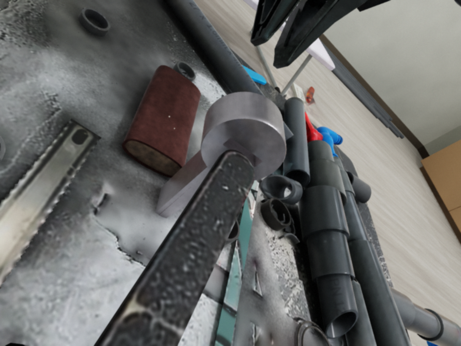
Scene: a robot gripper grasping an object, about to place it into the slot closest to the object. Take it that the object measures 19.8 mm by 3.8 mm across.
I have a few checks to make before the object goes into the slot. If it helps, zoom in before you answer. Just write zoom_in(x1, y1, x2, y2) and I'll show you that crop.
zoom_in(160, 120, 340, 300)
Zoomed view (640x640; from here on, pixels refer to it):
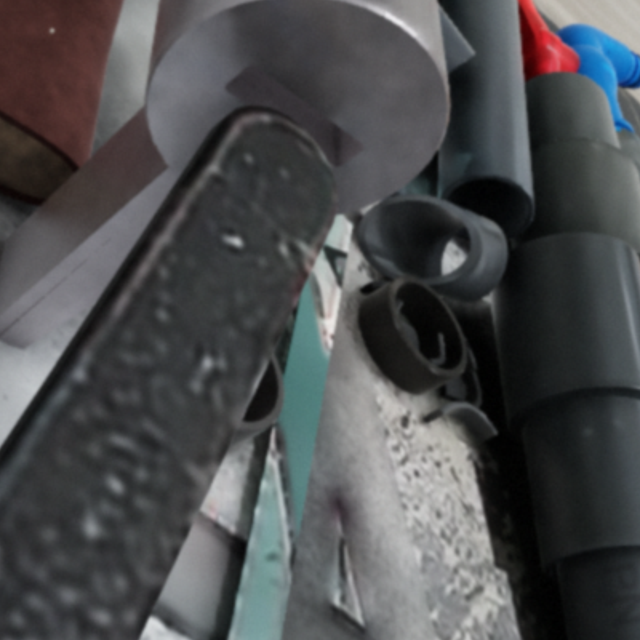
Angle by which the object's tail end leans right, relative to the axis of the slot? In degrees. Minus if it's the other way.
-18
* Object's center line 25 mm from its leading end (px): (230, 251)
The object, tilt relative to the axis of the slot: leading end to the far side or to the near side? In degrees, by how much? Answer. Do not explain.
7 deg to the far side
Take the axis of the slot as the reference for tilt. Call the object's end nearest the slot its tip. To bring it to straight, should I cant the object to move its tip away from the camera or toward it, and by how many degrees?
Tip toward the camera, 7°
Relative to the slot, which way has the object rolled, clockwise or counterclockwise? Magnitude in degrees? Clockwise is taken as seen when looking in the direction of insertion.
3 deg counterclockwise
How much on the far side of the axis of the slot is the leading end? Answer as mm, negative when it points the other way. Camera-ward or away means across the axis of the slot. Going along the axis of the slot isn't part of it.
0
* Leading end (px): (296, 134)
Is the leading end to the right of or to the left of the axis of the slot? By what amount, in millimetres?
0 mm
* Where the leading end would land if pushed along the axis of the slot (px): (296, 118)
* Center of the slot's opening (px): (296, 118)
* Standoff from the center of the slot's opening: 3 mm
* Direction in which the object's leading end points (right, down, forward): [0.34, -0.59, 0.73]
